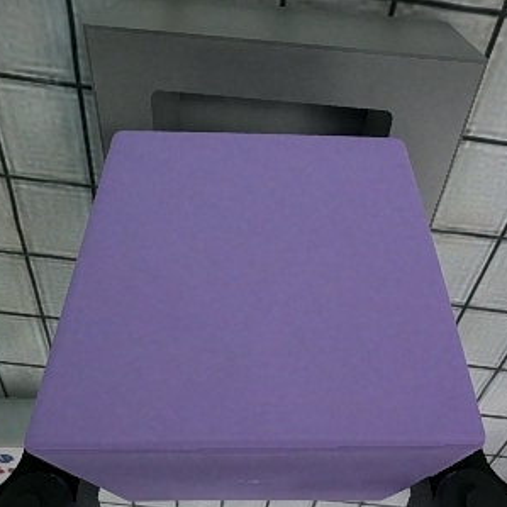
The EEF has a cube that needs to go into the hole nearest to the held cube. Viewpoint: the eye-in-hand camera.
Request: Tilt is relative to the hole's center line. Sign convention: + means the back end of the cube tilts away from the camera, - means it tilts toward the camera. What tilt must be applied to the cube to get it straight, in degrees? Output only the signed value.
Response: -16

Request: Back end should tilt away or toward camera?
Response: toward

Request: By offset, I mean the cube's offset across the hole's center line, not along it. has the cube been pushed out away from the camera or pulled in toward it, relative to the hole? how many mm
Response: pulled in toward the camera, 5.8 mm

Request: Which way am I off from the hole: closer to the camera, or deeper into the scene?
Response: Closer to the camera.

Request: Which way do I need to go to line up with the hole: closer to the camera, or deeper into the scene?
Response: Deeper into the scene.

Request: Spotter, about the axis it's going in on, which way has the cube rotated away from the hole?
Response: Counterclockwise

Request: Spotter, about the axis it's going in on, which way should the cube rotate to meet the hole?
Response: Clockwise

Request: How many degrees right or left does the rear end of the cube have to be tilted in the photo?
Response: 4° left.

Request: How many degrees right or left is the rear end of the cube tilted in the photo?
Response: 4° right.

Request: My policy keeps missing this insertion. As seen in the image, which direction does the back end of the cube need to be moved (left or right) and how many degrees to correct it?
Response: Left, 4 degrees

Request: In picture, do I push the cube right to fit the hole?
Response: Yes

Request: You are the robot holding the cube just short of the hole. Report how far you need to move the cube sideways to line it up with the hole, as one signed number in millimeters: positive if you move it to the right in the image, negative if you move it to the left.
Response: +0.9 mm

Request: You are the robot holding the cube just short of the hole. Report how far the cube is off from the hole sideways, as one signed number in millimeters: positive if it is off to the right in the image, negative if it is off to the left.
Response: -0.9 mm
